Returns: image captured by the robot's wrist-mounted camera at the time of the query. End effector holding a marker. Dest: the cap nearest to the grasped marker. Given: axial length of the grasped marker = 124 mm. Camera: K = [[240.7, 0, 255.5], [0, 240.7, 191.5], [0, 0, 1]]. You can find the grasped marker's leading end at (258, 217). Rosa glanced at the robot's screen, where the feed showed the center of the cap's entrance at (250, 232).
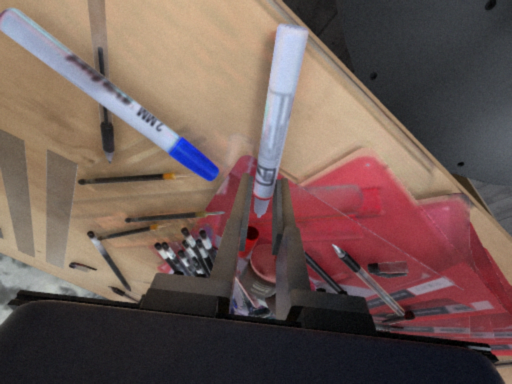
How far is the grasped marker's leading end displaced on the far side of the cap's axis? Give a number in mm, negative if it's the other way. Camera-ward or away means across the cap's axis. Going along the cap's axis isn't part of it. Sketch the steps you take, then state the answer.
Leading end at (258, 217), cap at (250, 232)
Gap along the axis ≈ 29.7 mm
Pushed straight in, it lands at (249, 237)
Its miss has a component of 4.9 px closer to the camera
Scale that way ≈ 0.94 px/mm
Offset = 4.9 / 0.94 = 5.2 mm
Final answer: -5.2
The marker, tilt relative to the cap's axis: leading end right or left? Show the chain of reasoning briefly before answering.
Leading end at (258, 217)
50 mm back along its center line: (269, 164)
If it were straight, that would be at (279, 169)
The difference has a component of 11.9 px left
At about 1.56 px/mm, that's 11.9 / 1.56 = 7.6 mm
Its rear end leans asin(7.6 / 50) = 9° that way, so its leading end points right
Final answer: Right
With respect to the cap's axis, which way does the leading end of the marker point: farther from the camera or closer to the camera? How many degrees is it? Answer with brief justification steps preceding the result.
If it were straight, the marker would be seen about 41° from end-on
It's seen about 44° from end-on
Its rear end leans 44 - 41 = 3° farther from the camera, so its leading end points closer to the camera
Final answer: Closer, 3 degrees
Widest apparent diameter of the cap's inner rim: 16 px
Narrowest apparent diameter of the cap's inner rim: 13 px
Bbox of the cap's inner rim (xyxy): [243, 226, 258, 239]
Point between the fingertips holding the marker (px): (263, 187)
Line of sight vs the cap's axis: 37 degrees
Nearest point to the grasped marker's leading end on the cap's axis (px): (259, 212)
